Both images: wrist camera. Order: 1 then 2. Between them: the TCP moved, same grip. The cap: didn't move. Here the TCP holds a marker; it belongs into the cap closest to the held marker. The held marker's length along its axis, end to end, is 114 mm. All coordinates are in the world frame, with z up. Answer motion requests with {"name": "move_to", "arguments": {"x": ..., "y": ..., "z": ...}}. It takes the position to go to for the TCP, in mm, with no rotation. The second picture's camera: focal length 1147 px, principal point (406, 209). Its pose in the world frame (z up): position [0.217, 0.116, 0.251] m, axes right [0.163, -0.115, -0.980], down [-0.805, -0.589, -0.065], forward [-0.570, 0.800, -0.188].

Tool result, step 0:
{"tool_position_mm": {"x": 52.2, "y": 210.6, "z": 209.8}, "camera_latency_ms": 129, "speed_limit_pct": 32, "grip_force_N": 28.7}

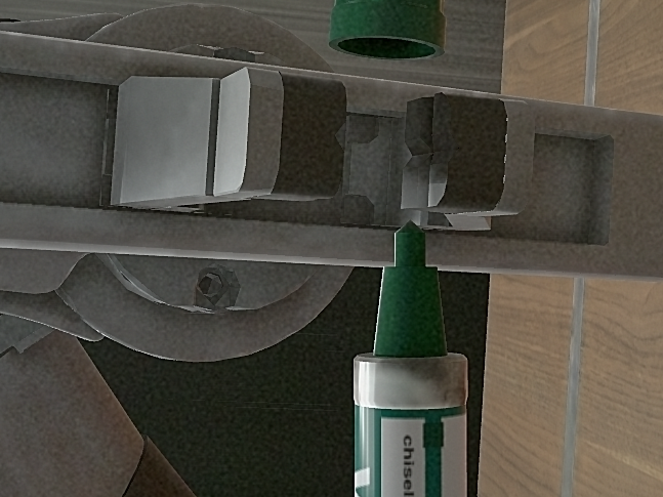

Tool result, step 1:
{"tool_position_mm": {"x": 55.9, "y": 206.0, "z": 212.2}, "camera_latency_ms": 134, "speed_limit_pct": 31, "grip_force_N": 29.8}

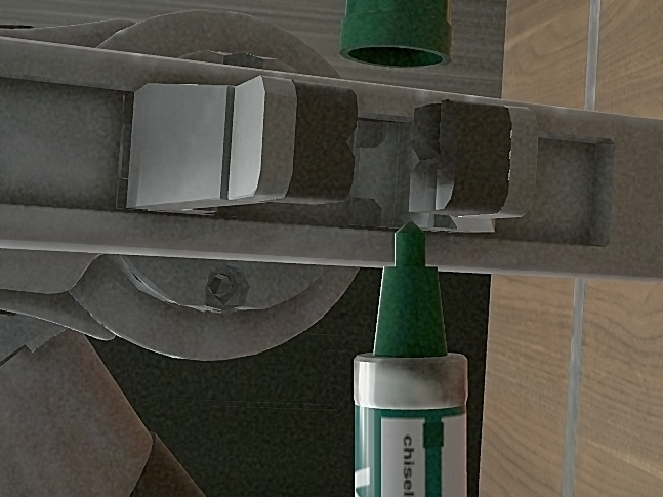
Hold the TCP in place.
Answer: {"name": "move_to", "arguments": {"x": 55.9, "y": 206.0, "z": 212.2}}

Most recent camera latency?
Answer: 134 ms
